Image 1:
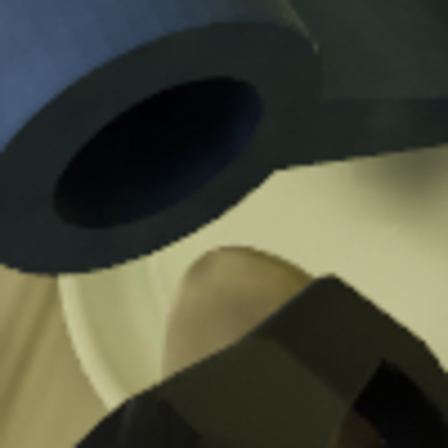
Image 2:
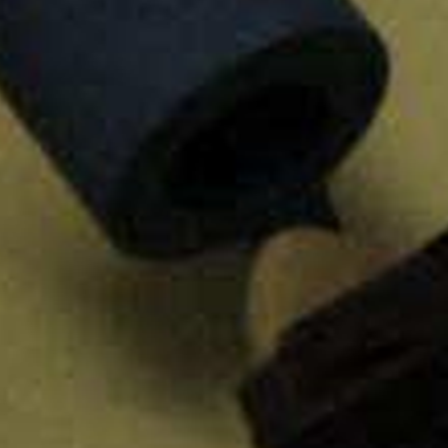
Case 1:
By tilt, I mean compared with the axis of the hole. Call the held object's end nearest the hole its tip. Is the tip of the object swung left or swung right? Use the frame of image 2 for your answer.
It's swung right.
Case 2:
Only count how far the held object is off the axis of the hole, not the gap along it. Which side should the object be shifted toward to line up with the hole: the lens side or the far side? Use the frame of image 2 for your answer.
the lens side
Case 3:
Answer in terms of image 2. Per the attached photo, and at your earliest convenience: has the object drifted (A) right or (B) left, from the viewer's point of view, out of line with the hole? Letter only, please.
B
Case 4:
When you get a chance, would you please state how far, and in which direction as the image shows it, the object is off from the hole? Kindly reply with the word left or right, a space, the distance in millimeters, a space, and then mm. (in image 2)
left 4.1 mm
